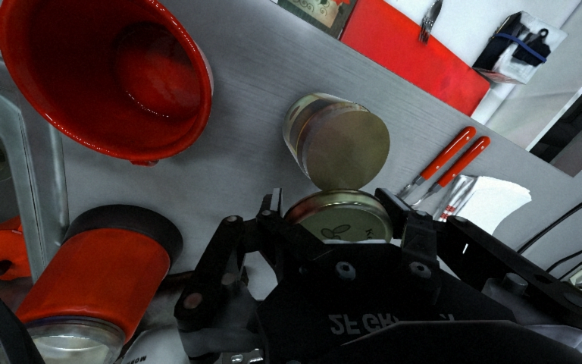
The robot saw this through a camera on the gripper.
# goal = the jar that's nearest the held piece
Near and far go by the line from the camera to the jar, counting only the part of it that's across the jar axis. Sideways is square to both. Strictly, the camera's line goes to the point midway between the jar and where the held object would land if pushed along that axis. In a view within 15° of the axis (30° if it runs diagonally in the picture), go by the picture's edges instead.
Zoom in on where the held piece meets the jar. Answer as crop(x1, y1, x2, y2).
crop(230, 70, 460, 300)
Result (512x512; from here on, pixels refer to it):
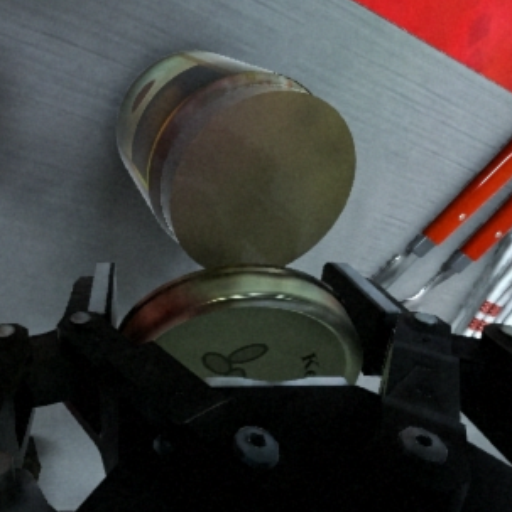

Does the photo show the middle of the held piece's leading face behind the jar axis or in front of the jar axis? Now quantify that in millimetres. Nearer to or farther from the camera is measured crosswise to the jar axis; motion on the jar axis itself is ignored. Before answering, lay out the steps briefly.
Leading end at (229,353), jar at (265,193)
Gap along the axis ≈ 31.0 mm
Pushed straight on, it lands at (197,297)
Its miss has a component of 40.9 px away from the viewer
Scale that way ≈ 2.21 px/mm
Offset = 40.9 / 2.21 = 18.5 mm
=> Behind, 18.5 mm

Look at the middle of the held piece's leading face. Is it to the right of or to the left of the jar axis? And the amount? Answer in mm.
Left, 41.5 mm

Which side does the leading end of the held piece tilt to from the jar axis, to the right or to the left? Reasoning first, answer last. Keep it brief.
Leading end at (229,353)
10 mm back along its center line: (236,380)
If it were straight, that would be at (243,376)
The difference has a component of 7.8 px to the left
At about 3.31 px/mm, that's 7.8 / 3.31 = 2.4 mm
Its rear end leans asin(2.4 / 10) = 14° that way, so its leading end points to the right
=> Right
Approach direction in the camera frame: [-0.22, -0.49, 0.84]
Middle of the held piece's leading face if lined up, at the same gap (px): (315,235)
